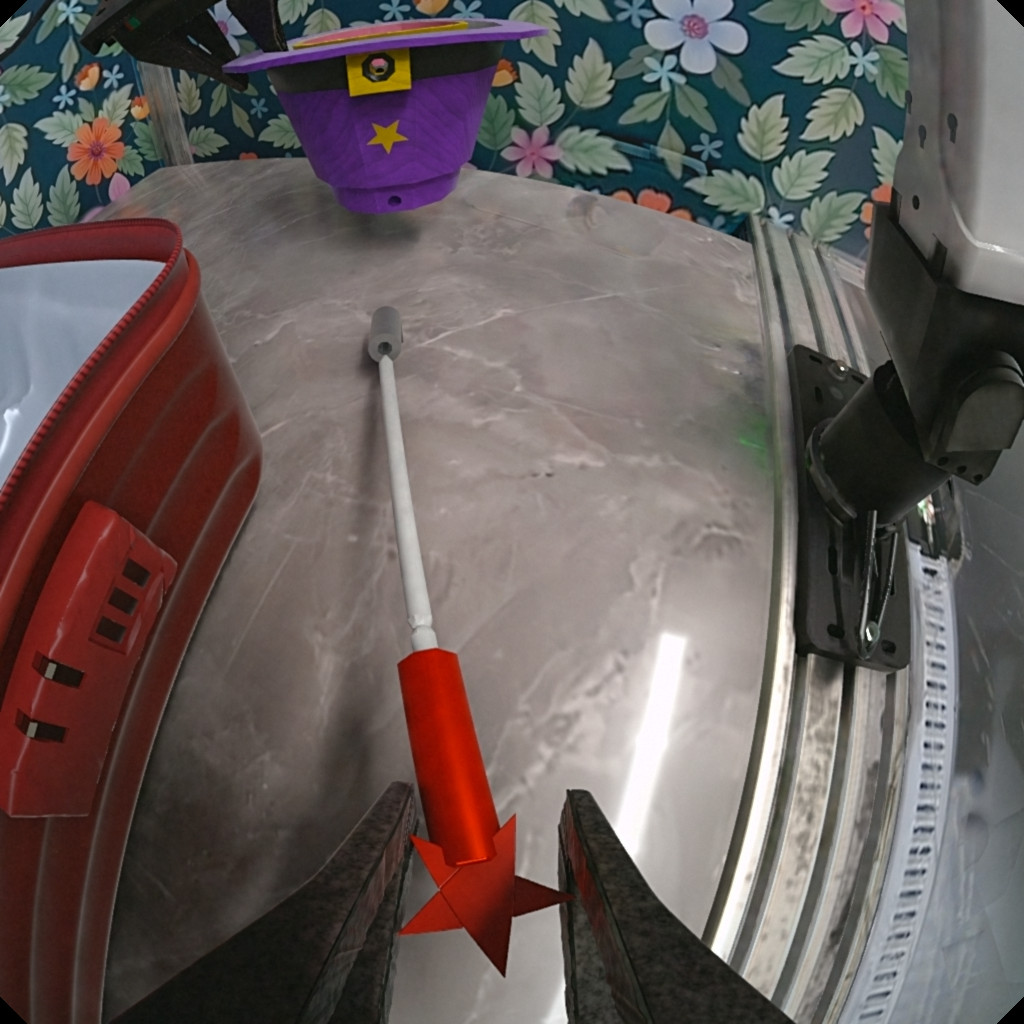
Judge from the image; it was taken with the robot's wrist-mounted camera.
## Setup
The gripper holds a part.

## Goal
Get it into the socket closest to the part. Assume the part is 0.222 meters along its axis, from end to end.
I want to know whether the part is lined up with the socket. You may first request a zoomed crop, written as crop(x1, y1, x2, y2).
crop(330, 310, 430, 410)
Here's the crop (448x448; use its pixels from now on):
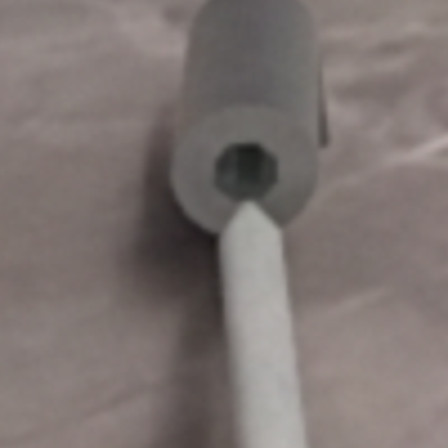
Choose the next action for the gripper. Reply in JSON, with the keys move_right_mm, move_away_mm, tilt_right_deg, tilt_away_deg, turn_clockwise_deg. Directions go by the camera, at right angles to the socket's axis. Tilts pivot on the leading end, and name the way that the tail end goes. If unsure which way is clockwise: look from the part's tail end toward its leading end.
{"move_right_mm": -0.4, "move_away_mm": -4.2, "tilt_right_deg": -3, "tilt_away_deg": -1, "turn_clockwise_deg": 0}
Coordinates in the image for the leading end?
(247, 209)
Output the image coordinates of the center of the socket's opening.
(245, 172)
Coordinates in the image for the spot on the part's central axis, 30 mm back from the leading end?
(261, 357)
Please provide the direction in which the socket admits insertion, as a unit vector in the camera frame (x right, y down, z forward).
[-0.20, -0.69, 0.69]
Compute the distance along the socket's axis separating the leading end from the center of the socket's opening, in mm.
0.1 mm
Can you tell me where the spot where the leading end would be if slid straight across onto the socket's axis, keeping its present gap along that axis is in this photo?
(245, 172)
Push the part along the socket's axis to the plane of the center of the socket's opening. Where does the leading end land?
(247, 209)
